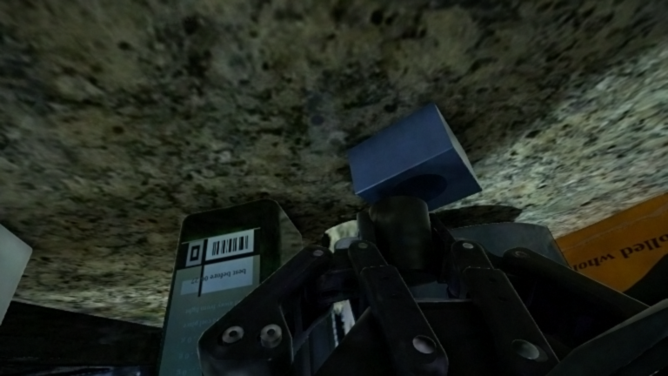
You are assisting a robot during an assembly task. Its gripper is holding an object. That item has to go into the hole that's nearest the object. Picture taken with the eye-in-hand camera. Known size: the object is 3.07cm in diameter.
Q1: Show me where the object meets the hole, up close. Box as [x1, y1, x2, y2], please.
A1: [320, 120, 500, 300]
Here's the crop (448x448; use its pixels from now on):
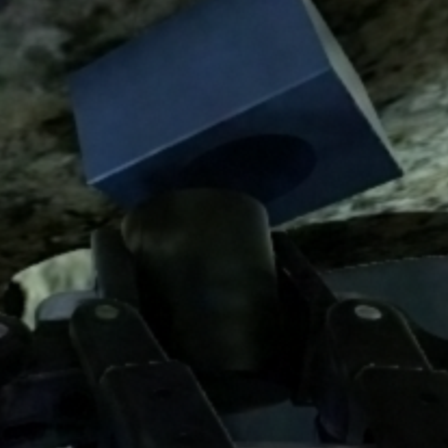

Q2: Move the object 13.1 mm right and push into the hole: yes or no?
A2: No. Swing the object's rear end 8° right, pivoting on its leading end. Then make that move, and slide it straight in.
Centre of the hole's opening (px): [244, 176]
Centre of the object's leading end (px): [193, 222]
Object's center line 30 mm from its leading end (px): [207, 359]
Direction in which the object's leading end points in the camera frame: [0.02, -0.86, 0.52]
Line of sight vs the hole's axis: 61°
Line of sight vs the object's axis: 63°
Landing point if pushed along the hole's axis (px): [185, 192]
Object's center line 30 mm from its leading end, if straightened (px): [228, 357]
